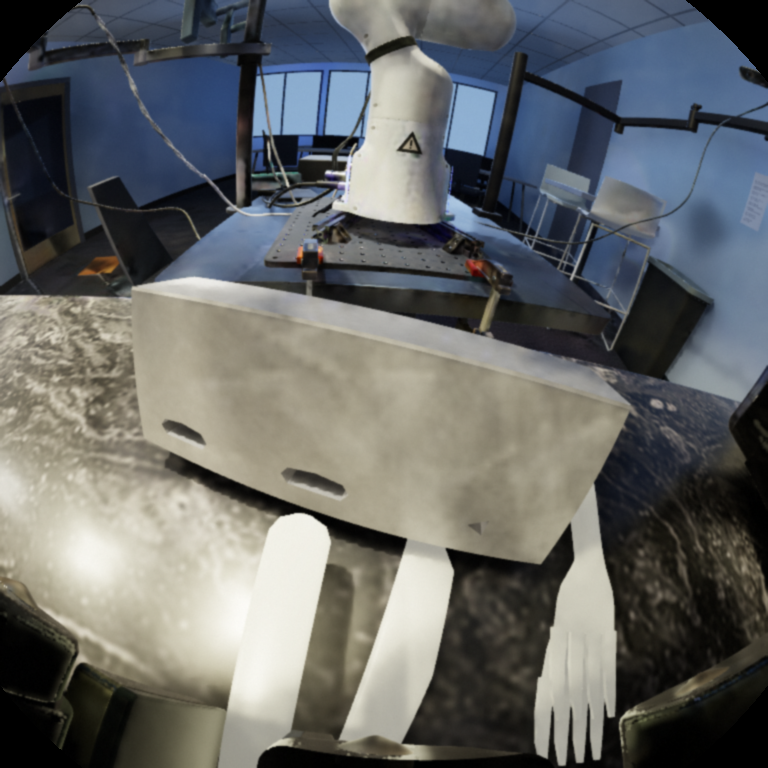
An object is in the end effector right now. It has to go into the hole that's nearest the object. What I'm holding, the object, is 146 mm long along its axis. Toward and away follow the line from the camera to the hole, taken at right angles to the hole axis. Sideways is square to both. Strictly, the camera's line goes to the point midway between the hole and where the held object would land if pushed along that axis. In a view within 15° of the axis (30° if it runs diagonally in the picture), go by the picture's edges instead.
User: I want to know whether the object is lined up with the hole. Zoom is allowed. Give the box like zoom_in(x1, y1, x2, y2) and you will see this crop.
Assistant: zoom_in(120, 390, 460, 730)
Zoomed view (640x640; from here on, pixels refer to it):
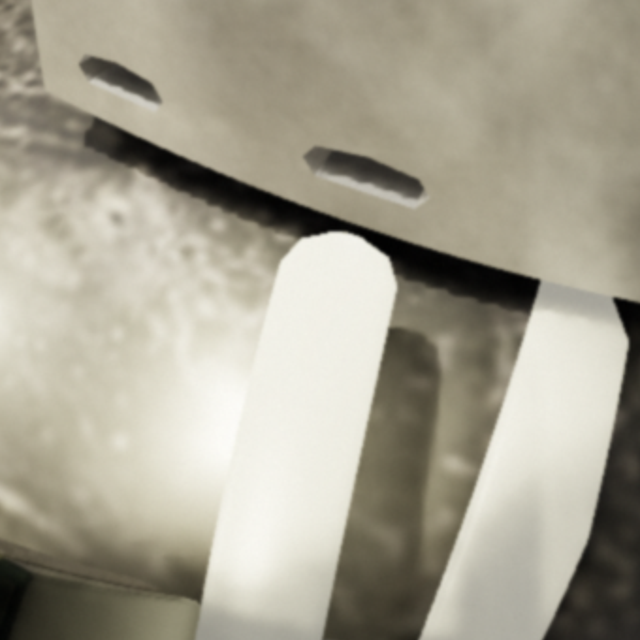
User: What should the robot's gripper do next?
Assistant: Tilt the object's back end 15 degrees to the left and 9 degrees toward the viewer, pivoting on its leading end. Shift the object 1.8 mm to the left. Then push it straight in.
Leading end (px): (345, 235)
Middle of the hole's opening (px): (364, 174)
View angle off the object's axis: 60 degrees
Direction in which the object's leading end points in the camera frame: [0.04, -0.58, 0.82]
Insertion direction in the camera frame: [0.20, -0.34, 0.92]
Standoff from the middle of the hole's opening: 10.7 mm
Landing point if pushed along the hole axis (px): (377, 181)
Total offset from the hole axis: 1.8 mm
